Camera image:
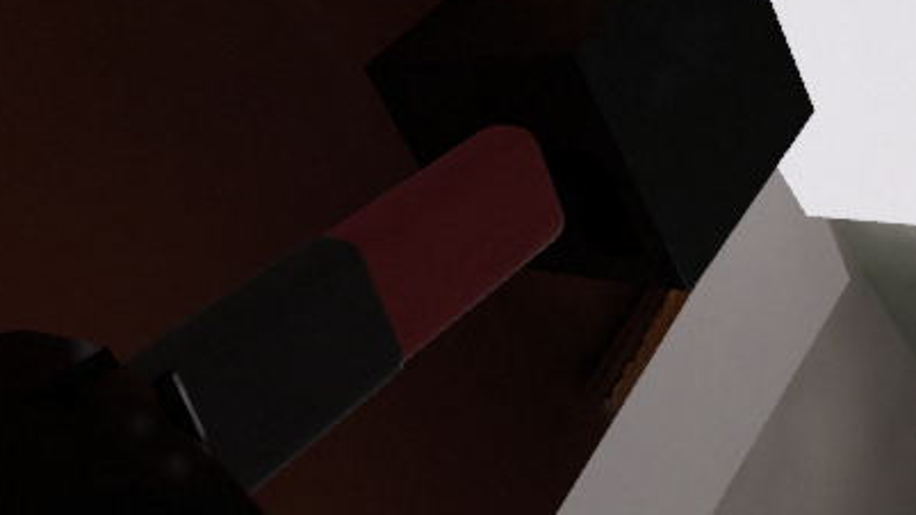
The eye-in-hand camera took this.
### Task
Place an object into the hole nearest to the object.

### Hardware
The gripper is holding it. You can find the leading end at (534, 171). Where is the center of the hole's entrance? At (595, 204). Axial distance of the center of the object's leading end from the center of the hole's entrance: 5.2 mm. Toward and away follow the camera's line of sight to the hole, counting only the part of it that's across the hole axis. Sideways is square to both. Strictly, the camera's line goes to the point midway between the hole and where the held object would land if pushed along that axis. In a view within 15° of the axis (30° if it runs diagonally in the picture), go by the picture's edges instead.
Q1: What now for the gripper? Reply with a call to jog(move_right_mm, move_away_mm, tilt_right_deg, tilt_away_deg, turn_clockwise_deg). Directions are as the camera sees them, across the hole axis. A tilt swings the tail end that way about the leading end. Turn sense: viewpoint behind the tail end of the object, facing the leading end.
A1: jog(10.8, 3.1, 8, 2, 0)
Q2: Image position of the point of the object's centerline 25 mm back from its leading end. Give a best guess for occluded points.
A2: (421, 258)
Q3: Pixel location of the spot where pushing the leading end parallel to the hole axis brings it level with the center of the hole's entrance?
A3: (552, 152)
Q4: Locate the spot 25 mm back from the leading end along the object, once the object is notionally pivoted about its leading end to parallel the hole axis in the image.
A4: (435, 279)
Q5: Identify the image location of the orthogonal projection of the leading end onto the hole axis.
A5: (577, 225)
